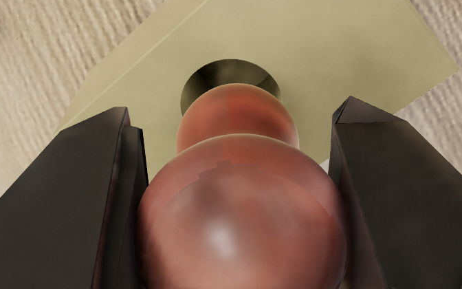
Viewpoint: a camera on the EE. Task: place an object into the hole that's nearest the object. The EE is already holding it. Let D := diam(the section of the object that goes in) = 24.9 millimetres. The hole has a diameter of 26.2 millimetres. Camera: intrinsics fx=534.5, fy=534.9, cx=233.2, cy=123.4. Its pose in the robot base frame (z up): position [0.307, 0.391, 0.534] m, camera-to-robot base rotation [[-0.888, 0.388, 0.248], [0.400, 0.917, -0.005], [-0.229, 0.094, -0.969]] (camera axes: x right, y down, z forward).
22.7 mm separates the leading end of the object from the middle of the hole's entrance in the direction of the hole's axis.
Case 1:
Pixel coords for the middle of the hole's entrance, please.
(231, 106)

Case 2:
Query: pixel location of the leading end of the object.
(236, 137)

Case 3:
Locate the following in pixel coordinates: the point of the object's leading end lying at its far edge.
(235, 189)

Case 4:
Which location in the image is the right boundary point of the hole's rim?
(282, 107)

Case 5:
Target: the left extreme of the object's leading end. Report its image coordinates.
(180, 135)

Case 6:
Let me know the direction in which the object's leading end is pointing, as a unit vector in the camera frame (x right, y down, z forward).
[-0.01, -0.26, 0.97]

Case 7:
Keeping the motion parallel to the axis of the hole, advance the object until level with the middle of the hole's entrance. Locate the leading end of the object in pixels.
(237, 88)

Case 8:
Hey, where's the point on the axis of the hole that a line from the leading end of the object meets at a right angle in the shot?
(229, 156)

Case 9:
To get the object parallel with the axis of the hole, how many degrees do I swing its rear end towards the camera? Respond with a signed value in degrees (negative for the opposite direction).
-16

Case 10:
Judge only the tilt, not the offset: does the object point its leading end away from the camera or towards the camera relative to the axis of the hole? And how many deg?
Away, 16°

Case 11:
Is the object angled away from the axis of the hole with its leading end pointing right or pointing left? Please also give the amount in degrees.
Left, 1°

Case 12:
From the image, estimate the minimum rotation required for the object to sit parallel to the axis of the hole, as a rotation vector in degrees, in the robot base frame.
[-14, 7, -4]

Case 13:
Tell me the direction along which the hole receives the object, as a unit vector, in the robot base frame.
[0.00, -0.47, -0.88]

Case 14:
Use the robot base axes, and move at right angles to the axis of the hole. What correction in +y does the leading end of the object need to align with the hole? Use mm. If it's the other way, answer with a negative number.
3.3

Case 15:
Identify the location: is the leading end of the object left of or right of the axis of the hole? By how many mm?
Right, 1.5 mm

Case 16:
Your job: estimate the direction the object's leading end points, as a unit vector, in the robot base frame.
[0.15, -0.24, -0.96]

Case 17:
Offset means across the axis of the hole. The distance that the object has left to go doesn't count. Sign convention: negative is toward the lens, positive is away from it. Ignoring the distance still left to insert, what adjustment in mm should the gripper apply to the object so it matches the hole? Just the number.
5.0

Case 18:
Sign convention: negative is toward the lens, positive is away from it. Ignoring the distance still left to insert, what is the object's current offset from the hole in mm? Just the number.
-5.0
